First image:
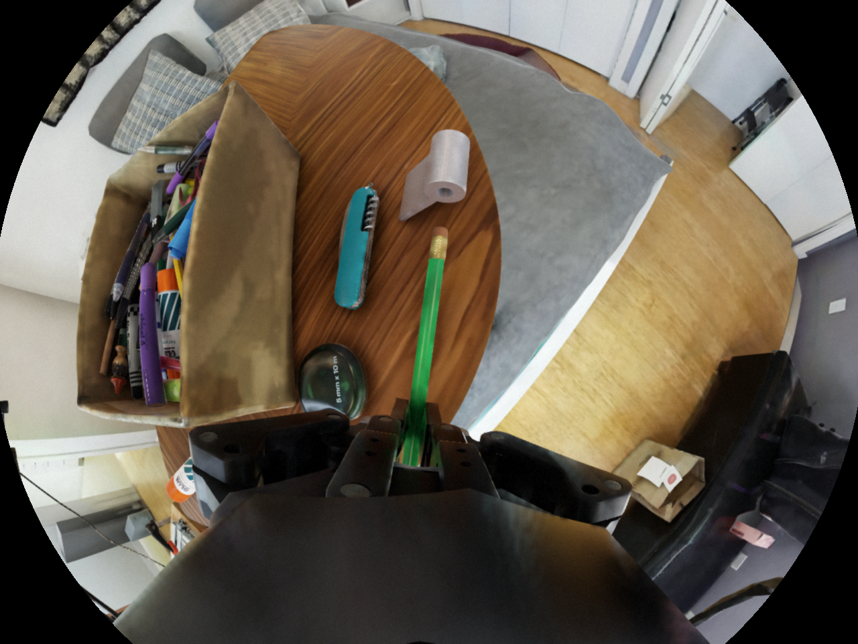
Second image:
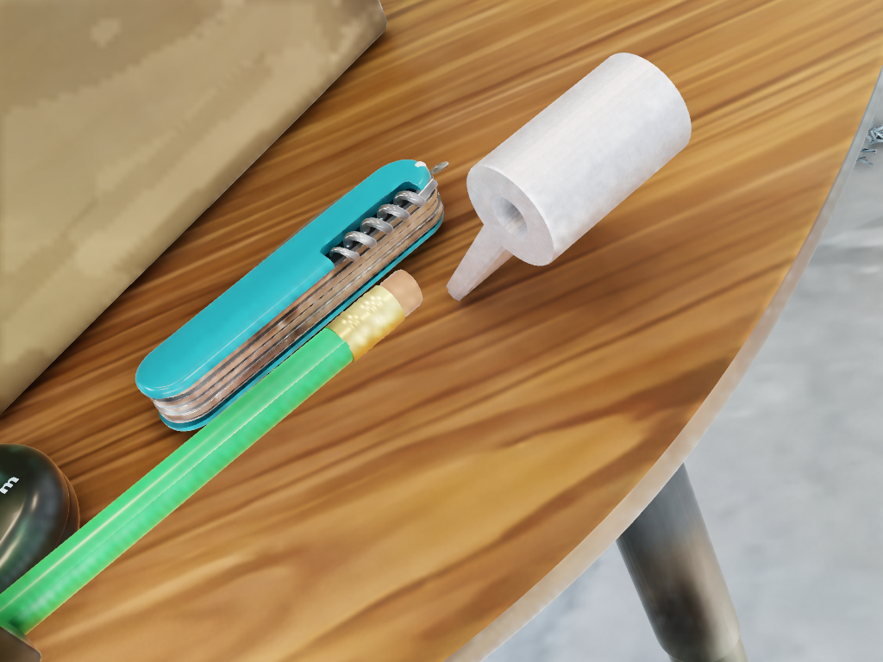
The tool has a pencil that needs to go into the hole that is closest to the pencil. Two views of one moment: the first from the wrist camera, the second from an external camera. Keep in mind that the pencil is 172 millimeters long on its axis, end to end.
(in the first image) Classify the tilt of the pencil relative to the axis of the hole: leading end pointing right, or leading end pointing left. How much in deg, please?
0°
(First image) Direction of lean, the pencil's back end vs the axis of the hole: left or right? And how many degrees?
0°
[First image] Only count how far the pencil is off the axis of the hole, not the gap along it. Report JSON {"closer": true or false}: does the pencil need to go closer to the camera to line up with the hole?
{"closer": false}
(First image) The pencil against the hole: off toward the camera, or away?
toward the camera
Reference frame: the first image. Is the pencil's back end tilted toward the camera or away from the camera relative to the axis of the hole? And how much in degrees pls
Away, 1°
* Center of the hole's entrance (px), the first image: (444, 192)
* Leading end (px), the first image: (441, 228)
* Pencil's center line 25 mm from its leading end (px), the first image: (435, 270)
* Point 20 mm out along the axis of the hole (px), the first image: (441, 221)
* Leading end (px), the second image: (412, 283)
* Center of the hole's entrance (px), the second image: (509, 216)
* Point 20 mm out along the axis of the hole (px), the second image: (439, 275)
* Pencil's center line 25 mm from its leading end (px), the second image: (316, 364)
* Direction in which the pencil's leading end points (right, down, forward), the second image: [0.72, -0.62, 0.32]
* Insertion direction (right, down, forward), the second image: [0.72, -0.61, 0.33]
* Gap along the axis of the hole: 26.5 mm
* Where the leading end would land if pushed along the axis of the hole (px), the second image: (508, 205)
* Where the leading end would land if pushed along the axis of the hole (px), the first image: (445, 189)
